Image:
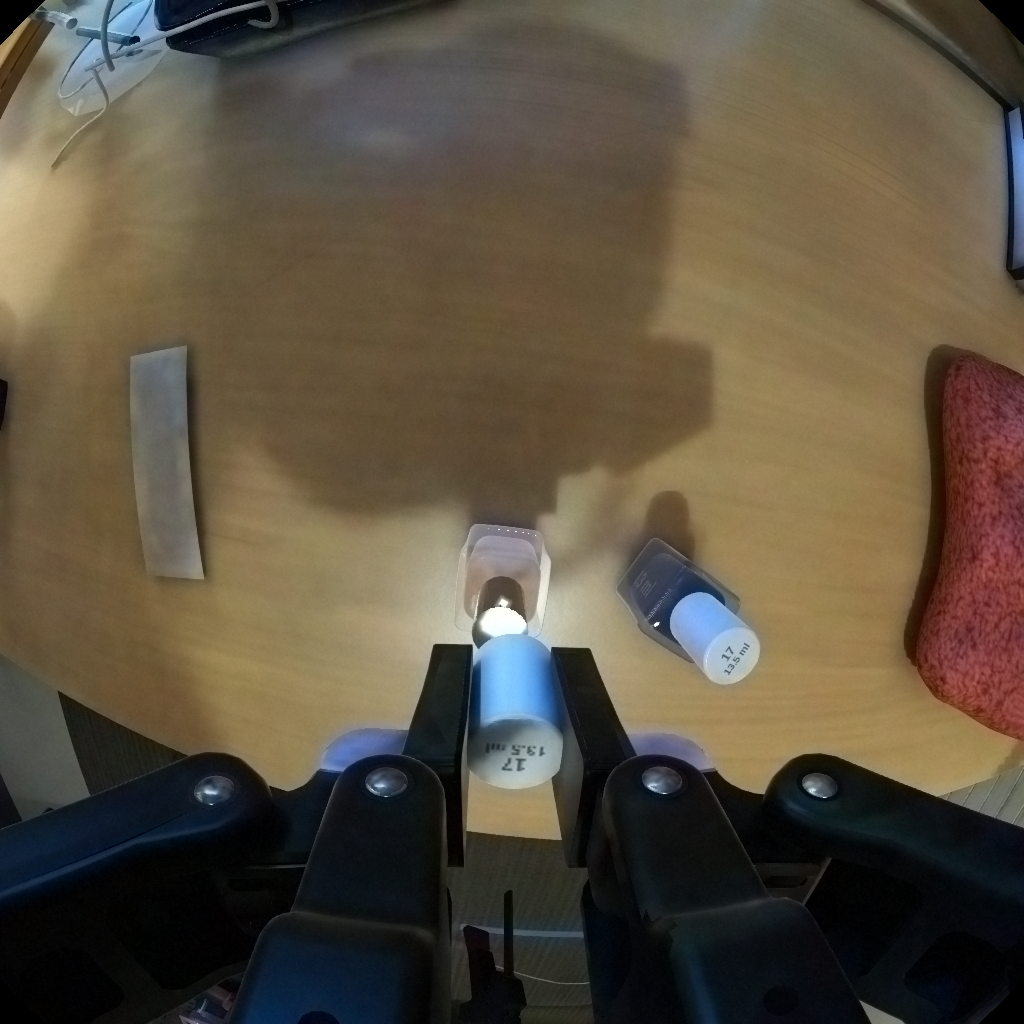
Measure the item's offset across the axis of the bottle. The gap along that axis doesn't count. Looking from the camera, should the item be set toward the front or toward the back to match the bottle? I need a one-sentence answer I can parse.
It should be set toward the front.

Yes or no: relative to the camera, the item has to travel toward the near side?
Yes

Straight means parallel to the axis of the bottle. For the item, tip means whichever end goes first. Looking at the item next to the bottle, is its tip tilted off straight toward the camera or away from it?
Its tip is tilted off toward the camera.

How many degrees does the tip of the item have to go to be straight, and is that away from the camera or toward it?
3°, away from the camera

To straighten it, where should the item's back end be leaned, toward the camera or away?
It should be leaned toward the camera.

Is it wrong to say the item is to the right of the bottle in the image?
No

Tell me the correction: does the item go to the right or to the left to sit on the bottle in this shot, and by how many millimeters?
To the left, 3 millimeters

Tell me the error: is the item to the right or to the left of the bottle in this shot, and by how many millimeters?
To the right, 3 millimeters
